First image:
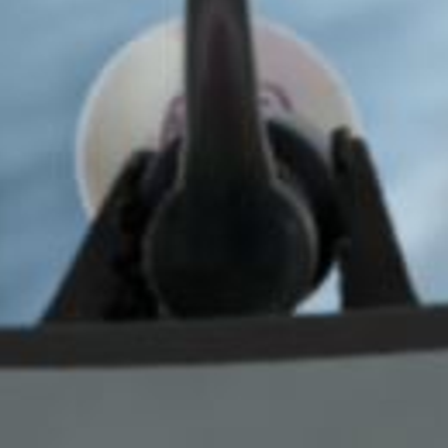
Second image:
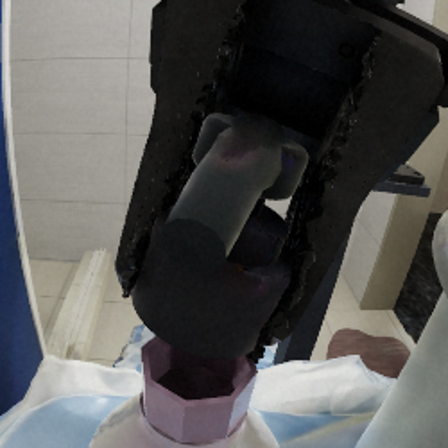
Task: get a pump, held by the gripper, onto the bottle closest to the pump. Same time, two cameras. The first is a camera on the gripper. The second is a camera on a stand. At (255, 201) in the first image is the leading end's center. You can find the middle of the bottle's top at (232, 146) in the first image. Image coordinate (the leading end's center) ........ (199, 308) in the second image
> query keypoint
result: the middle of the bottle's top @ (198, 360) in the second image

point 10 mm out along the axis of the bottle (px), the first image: (236, 146)
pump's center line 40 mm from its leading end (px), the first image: (211, 253)
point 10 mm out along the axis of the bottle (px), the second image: (202, 325)
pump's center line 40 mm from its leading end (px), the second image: (268, 134)
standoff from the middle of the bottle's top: 7 mm
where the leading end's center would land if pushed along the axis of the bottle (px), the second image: (197, 330)
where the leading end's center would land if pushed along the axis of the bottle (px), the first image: (252, 199)
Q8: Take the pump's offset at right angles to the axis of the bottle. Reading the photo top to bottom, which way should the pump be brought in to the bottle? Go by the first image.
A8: Toward the top
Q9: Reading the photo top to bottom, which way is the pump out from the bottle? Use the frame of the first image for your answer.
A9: Toward the bottom
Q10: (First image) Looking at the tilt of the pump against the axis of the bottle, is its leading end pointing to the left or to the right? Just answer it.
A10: right
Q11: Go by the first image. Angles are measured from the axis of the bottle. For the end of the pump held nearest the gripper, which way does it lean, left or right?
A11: left
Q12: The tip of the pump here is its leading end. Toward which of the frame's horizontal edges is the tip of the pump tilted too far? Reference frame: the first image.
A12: Toward the top edge
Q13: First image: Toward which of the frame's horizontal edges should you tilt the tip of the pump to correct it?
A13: Toward the bottom edge
